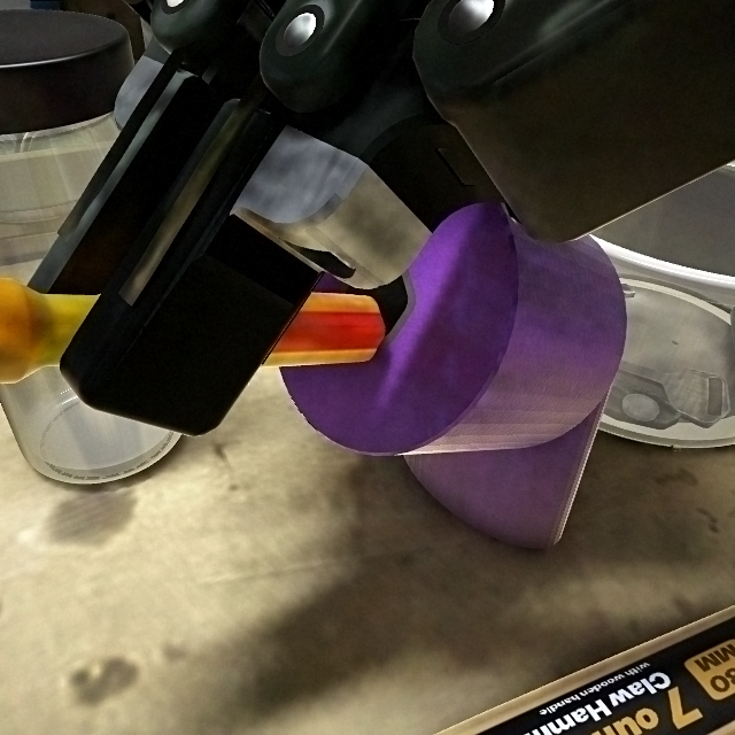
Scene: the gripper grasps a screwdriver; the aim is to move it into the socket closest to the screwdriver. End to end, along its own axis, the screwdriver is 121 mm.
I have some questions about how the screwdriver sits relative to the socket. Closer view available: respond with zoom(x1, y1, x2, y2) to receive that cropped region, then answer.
zoom(210, 220, 480, 490)
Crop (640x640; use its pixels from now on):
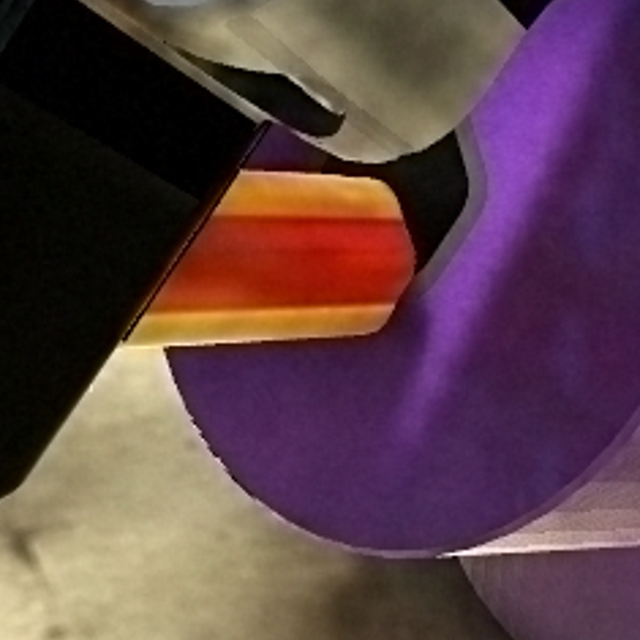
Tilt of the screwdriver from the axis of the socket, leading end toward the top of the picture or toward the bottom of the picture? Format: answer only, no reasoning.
up
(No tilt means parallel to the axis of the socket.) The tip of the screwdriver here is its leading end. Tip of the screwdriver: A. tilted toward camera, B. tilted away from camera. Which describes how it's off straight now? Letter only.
A
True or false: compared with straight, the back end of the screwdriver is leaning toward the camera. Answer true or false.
false
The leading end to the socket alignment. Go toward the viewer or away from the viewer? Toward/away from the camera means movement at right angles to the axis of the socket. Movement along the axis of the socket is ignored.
away
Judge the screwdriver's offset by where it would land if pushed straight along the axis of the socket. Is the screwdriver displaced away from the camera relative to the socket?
No
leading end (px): (362, 253)
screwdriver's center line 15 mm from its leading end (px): (203, 255)
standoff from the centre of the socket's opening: 3.5 mm
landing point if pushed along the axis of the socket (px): (393, 259)
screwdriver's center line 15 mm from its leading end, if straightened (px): (212, 227)
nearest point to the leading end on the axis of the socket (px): (359, 179)
